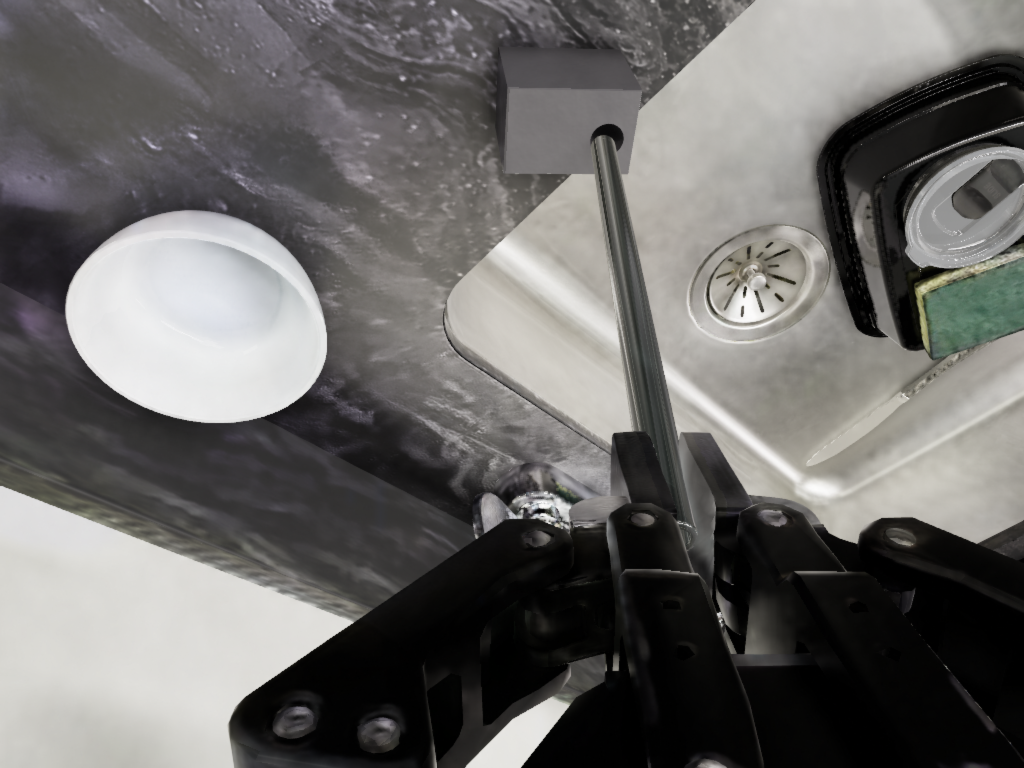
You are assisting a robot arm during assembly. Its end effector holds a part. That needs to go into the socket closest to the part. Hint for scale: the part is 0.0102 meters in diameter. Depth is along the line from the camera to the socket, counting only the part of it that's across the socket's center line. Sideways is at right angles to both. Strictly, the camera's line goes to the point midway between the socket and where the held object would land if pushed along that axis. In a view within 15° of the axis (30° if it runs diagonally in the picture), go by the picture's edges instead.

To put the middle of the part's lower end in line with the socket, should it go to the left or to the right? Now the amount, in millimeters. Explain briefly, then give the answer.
Leading end at [603, 147], socket at [606, 140]
Gap along the axis ≈ 6.1 mm
Pushed straight in, it lands at [600, 140]
Its miss has a component of 6.2 px to the left
Scale that way ≈ 2.43 px/mm
Offset = 6.2 / 2.43 = 2.6 mm
=> 2.6 mm right
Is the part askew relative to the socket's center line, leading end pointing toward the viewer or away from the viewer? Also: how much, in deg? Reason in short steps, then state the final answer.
If it were straight, the part would be seen about 28° from end-on
It's seen about 22° from end-on
Its back end leans 28 - 22 = 6° toward the viewer, so its leading end points away from the viewer
=> 6° away
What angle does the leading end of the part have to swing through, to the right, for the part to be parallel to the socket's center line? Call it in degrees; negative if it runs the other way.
-4
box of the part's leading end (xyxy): [590, 135, 615, 158]
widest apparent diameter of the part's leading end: 25 px
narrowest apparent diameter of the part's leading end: 23 px
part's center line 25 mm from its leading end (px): [607, 171]
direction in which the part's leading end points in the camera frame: [0.03, -0.62, 0.79]
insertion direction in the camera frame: [-0.09, -0.67, 0.74]
